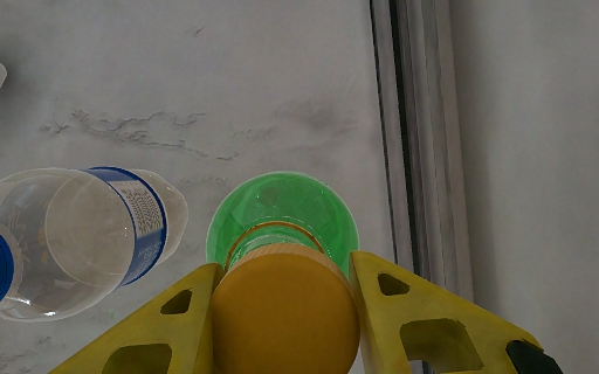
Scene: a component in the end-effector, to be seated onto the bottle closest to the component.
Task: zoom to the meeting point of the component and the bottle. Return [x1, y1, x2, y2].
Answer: [150, 124, 400, 374]
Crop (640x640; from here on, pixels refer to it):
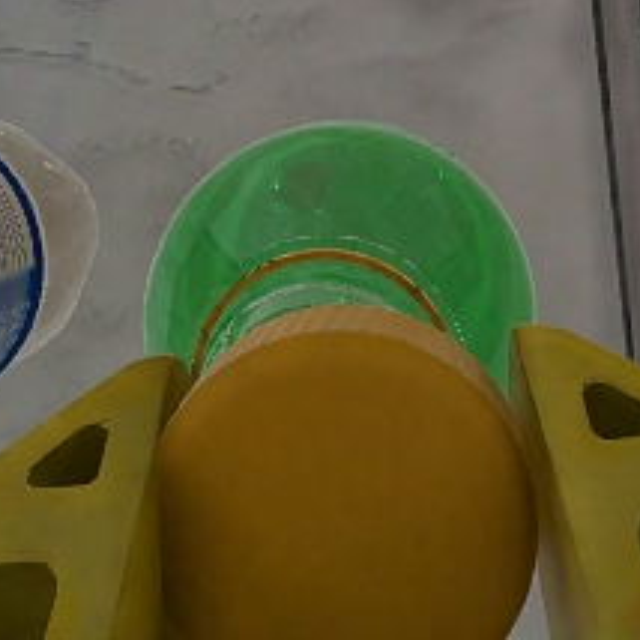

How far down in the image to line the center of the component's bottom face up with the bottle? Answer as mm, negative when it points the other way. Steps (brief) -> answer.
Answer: Leading end at (346, 484), bottle at (317, 410)
Gap along the axis ≈ 22.0 mm
Pushed straight on, it lands at (354, 418)
Its miss has a component of 8.2 px down in the image
Scale that way ≈ 9.75 px/mm
Offset = 8.2 / 9.75 = 0.8 mm
So: -0.8

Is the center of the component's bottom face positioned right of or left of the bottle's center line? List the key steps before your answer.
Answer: Leading end at (346, 484), bottle at (317, 410)
Gap along the axis ≈ 22.0 mm
Pushed straight on, it lands at (354, 418)
Its miss has a component of 36.4 px right
Scale that way ≈ 9.82 px/mm
Offset = 36.4 / 9.82 = 3.7 mm
So: right

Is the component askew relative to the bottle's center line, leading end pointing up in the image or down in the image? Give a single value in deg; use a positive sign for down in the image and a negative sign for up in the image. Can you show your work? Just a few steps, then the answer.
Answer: Leading end at (346, 484)
10 mm back along its center line: (339, 523)
If it were straight, that would be at (341, 525)
The difference has a component of 2.5 px up in the image
At about 13.28 px/mm, that's 2.5 / 13.28 = 0.2 mm
Its rear end leans asin(0.2 / 10) = 1° that way, so its leading end points down in the image
So: +1

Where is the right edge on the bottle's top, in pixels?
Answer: (441, 410)

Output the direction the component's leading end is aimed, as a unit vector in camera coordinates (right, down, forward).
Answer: [0.02, -0.01, 1.00]

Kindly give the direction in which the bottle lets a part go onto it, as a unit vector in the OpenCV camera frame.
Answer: [0.01, -0.03, 1.00]

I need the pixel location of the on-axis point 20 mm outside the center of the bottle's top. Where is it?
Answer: (303, 467)
